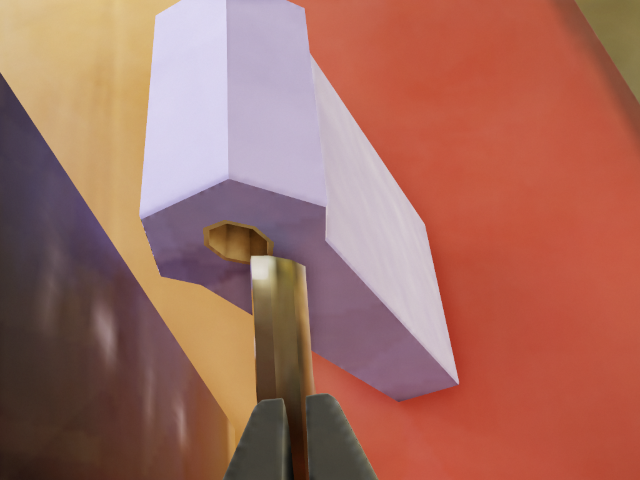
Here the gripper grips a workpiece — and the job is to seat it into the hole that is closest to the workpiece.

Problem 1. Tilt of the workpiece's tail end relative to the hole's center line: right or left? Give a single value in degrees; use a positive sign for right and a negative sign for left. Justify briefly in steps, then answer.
Leading end at (277, 259)
10 mm back along its center line: (281, 331)
If it were straight, that would be at (281, 323)
The difference has a component of 0.8 px right
At about 7.65 px/mm, that's 0.8 / 7.65 = 0.1 mm
Its tail end leans asin(0.1 / 10) = 1° that way, so its leading end points left
=> 1

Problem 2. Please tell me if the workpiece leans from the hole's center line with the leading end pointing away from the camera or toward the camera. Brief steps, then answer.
If it were straight, the workpiece would be seen about 56° from end-on
It's seen about 75° from end-on
Its tail end leans 75 - 56 = 19° away from the camera, so its leading end points toward the camera
=> toward

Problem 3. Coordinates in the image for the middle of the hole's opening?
(239, 243)

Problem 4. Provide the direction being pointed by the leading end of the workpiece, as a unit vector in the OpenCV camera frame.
[-0.08, -0.95, 0.29]

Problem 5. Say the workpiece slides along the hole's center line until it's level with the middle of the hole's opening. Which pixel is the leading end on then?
(276, 241)
